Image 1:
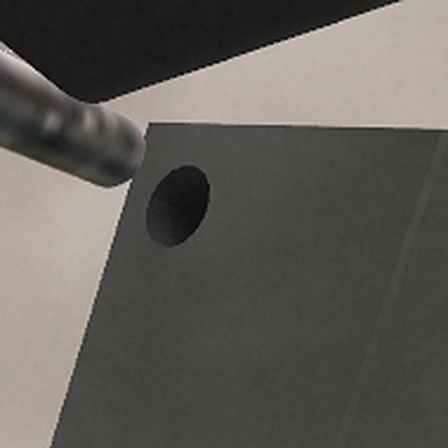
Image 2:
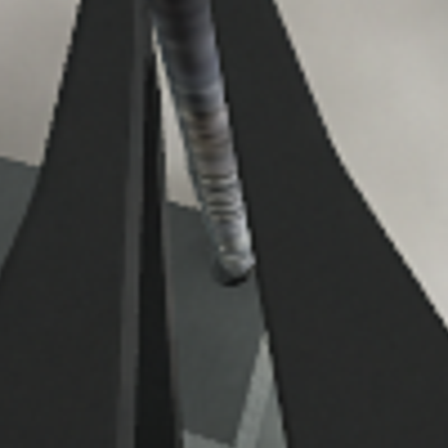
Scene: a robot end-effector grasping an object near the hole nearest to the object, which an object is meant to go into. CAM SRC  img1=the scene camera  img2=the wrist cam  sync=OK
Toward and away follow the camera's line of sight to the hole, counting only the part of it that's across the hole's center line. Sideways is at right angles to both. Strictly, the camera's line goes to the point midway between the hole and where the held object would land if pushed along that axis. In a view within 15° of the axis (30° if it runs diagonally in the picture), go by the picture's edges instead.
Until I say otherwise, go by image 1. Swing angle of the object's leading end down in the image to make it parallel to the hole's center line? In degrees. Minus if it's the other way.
+1
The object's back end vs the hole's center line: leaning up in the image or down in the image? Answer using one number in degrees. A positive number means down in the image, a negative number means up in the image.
+1
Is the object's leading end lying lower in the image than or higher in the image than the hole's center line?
Higher
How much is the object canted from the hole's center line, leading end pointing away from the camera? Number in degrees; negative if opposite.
-2
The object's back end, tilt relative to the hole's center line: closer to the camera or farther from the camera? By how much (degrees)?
Farther, 2 degrees
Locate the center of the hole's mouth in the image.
[176, 206]
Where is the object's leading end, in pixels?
[125, 157]
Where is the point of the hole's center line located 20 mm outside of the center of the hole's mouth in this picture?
[65, 155]
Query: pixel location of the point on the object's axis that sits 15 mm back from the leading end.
[32, 115]
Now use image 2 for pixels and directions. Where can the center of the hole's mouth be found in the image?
[230, 262]
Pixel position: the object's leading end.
[237, 253]
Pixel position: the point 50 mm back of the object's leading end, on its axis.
[216, 153]
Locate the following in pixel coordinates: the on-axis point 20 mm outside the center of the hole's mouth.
[222, 235]
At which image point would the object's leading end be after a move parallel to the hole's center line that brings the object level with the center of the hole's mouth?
[241, 268]
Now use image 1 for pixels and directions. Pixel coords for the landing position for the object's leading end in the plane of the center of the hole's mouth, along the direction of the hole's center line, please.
[186, 186]
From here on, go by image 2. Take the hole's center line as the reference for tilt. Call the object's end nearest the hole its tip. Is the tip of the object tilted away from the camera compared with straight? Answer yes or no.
no
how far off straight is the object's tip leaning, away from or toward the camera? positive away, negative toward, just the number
-2°
